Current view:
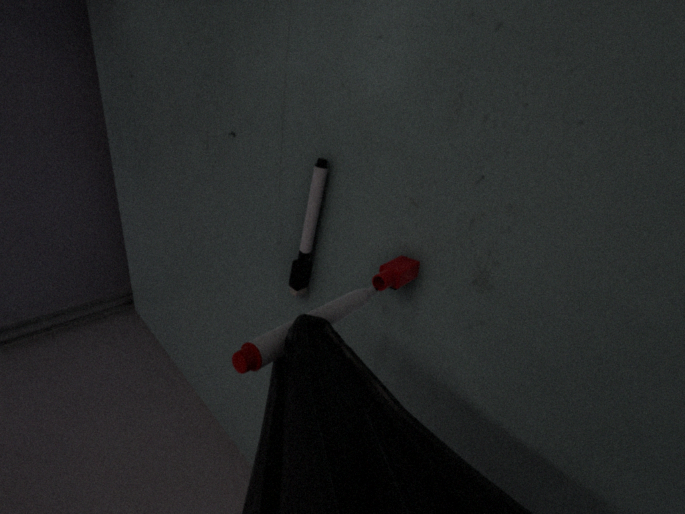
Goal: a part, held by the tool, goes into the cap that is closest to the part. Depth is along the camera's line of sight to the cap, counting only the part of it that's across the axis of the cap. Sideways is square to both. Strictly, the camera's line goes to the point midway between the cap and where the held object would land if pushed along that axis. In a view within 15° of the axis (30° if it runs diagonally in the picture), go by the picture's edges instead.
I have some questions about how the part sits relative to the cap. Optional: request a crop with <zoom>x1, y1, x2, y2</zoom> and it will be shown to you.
<zoom>310, 240, 410, 340</zoom>
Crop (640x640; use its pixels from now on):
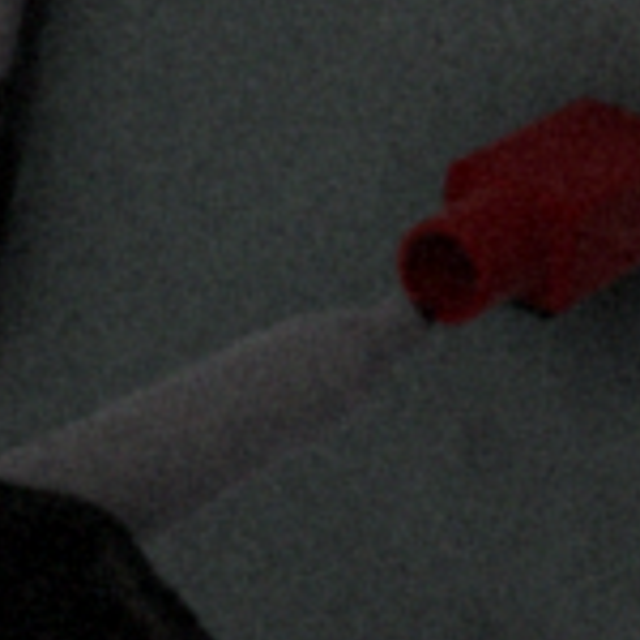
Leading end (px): (429, 311)
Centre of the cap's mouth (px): (440, 274)
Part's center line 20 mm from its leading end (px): (305, 378)
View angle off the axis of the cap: 40°
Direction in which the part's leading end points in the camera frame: [0.55, -0.17, 0.82]
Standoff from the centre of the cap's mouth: 3.1 mm
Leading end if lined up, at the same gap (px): (419, 285)
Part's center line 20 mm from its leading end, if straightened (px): (280, 398)
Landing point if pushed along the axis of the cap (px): (449, 299)
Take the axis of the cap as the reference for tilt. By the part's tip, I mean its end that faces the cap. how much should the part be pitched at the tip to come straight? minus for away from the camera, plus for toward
+9°
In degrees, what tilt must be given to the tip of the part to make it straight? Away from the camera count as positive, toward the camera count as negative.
-9°
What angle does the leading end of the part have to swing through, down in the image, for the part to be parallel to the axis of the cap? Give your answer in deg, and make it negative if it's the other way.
-1
